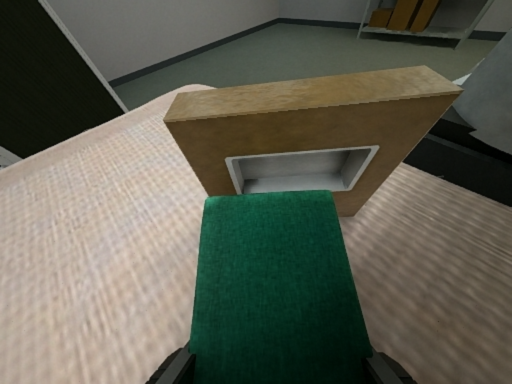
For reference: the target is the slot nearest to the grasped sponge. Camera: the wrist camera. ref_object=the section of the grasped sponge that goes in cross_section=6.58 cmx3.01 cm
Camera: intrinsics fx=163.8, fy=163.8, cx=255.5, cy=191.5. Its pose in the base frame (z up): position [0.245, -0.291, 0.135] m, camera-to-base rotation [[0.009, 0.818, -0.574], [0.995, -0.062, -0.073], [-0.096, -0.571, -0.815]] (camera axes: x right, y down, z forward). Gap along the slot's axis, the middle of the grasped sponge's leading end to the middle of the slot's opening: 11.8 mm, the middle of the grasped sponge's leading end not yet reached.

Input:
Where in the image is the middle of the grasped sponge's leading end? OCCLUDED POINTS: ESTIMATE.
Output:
(267, 203)
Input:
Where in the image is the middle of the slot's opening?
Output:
(295, 176)
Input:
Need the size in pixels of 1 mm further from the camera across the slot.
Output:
1.1
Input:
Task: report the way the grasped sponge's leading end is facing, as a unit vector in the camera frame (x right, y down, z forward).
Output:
[-0.02, -0.88, 0.48]
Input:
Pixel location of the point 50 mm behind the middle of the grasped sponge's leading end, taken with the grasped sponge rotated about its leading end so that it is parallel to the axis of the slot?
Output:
(272, 304)
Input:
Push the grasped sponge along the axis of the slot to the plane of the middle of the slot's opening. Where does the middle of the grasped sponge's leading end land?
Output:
(266, 187)
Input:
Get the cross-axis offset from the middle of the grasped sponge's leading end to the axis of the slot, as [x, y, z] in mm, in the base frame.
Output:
[0.0, 17.9, 9.5]
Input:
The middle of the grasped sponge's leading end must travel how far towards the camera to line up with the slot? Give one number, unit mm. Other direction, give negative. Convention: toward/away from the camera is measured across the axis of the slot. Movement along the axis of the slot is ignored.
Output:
7.7
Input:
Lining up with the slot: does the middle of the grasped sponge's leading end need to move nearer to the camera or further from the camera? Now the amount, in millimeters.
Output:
Nearer, 7.7 mm
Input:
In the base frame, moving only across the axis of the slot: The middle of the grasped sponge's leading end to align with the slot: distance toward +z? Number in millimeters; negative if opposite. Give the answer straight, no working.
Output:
9.5
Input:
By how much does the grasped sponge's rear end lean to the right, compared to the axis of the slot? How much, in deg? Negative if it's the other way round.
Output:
-1
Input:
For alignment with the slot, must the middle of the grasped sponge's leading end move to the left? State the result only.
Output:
No
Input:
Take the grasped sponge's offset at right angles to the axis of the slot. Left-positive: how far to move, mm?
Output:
-18.8 mm
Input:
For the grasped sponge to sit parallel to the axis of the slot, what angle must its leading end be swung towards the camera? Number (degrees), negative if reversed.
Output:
-6
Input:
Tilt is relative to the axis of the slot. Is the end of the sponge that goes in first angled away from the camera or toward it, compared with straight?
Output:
toward
